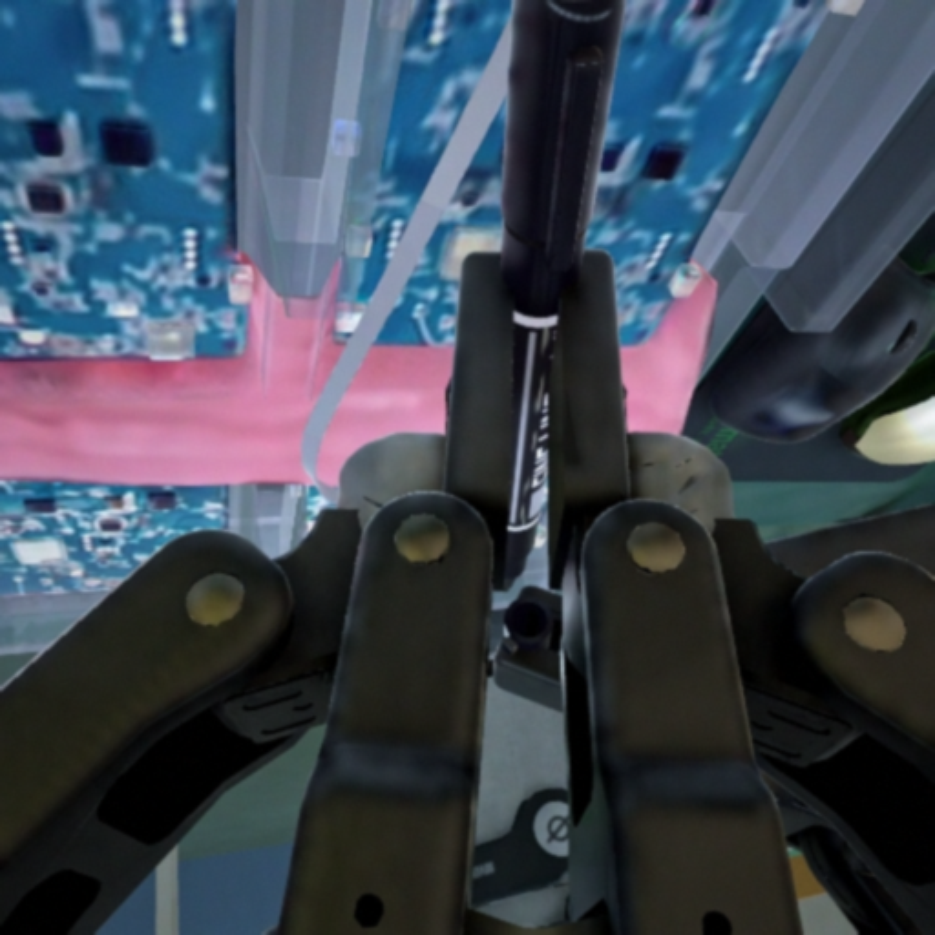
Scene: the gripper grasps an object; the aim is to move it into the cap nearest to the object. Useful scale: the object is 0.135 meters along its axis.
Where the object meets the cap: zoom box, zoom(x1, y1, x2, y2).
zoom(400, 510, 590, 700)
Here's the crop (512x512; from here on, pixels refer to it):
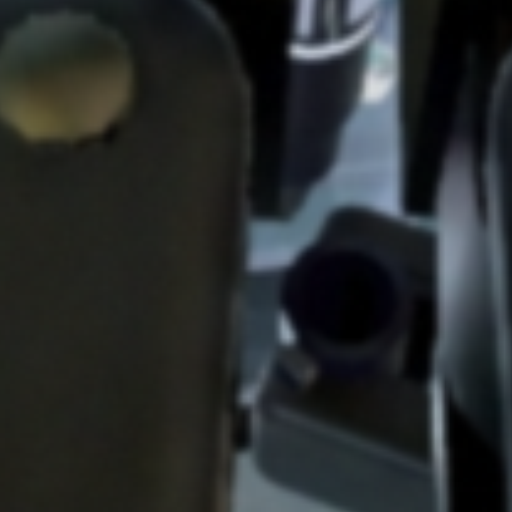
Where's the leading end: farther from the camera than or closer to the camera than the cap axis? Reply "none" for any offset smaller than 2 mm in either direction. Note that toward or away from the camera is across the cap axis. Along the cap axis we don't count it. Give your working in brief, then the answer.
Leading end at (284, 218), cap at (347, 297)
Gap along the axis ≈ 0.2 mm
Pushed straight in, it lands at (284, 219)
Its miss has a component of 69.3 px farther from the camera
Scale that way ≈ 11.41 px/mm
Offset = 69.3 / 11.41 = 6.1 mm
Answer: Farther
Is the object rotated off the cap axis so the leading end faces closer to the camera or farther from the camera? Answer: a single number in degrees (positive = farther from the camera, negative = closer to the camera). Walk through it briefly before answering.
Leading end at (284, 218)
30 mm back along its center line: (302, 57)
If it were straight, that would be at (297, 57)
The difference has a component of 1.1 px farther from the camera
At about 12.51 px/mm, that's 1.1 / 12.51 = 0.1 mm
Its tail end leans asin(0.1 / 30) = 0° that way
Answer: 0
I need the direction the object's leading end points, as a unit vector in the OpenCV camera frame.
[0.00, 0.51, 0.86]
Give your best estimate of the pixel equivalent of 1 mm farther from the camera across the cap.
11.6
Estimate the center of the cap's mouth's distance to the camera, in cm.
18.4 cm
